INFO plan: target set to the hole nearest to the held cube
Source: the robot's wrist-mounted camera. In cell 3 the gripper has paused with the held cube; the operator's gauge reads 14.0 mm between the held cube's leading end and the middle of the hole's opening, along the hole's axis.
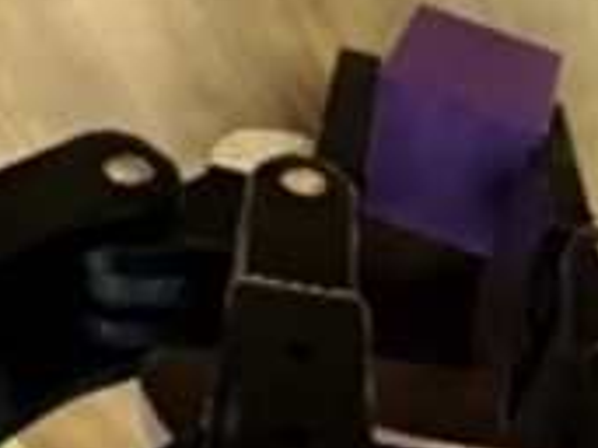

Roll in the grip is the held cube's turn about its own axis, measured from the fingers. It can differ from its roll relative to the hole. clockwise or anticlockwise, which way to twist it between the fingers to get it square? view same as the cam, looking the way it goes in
anticlockwise
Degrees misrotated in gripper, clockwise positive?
+11.6°
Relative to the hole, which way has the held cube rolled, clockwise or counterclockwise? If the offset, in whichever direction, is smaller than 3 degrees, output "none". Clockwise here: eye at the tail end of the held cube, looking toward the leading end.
clockwise
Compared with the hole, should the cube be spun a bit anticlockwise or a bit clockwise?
anticlockwise
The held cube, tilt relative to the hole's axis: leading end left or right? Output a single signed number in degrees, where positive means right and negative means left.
-7.1
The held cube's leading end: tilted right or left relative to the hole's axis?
left
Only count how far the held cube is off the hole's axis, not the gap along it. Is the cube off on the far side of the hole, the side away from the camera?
Yes
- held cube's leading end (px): (434, 186)
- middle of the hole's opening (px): (407, 298)
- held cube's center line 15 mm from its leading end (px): (459, 116)
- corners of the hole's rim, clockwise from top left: (333, 233), (486, 251), (491, 369), (315, 350)
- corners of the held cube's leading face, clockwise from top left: (384, 121), (517, 170), (491, 261), (339, 204)
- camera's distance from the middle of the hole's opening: 14.5 cm
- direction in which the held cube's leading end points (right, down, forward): [-0.25, 0.84, 0.48]
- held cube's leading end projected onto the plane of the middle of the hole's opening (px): (423, 246)
